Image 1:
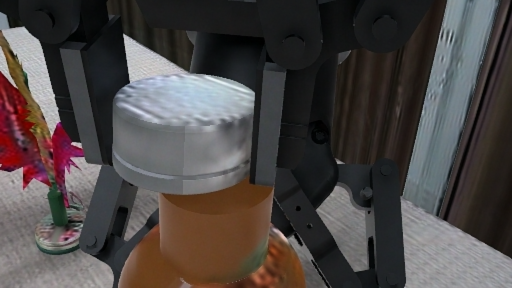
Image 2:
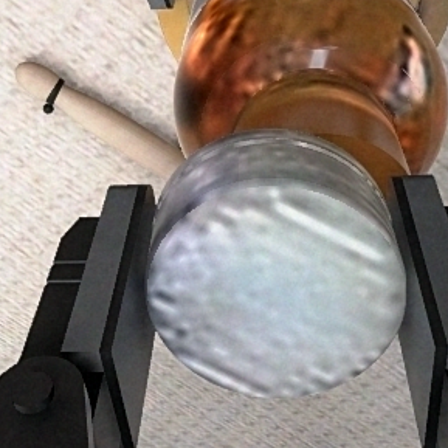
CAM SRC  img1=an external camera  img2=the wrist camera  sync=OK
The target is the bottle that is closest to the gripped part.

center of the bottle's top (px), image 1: [216, 177]
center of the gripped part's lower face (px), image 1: [186, 156]
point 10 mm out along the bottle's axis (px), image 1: [216, 148]
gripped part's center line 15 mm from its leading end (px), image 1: [186, 109]
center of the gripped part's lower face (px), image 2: [270, 235]
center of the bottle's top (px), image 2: [322, 217]
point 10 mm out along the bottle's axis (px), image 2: [324, 251]
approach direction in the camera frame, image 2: [0.09, -0.46, 0.88]
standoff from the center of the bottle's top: 5.8 mm
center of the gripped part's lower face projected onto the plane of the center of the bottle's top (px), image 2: [271, 216]
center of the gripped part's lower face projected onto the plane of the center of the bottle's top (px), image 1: [186, 173]

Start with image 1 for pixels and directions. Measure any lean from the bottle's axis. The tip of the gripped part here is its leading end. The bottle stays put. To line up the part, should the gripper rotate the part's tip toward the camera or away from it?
Rotate the tip 4° away from the camera.

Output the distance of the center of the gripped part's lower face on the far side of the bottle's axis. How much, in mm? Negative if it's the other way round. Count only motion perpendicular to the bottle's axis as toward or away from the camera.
2.6

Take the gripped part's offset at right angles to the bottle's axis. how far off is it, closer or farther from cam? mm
farther, 2.6 mm

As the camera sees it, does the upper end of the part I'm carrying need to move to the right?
No
